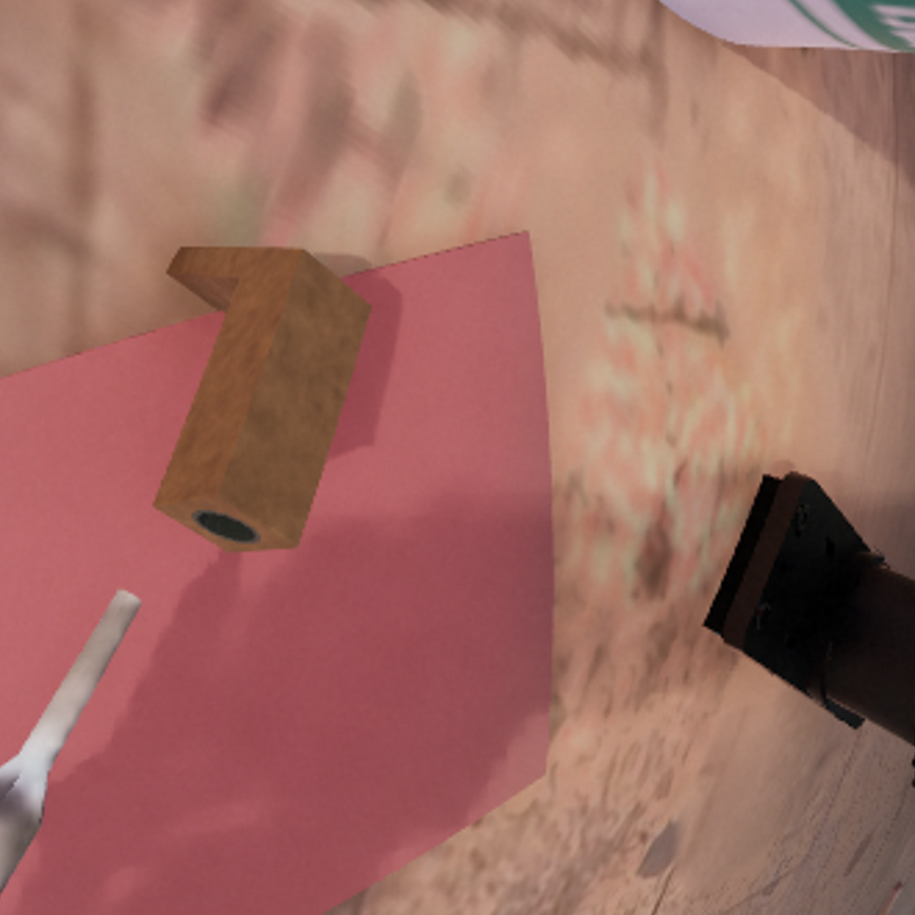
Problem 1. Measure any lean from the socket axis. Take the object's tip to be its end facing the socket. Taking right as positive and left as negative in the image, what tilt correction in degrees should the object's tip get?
-8°
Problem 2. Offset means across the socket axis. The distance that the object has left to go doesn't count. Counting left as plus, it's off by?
9.7 mm
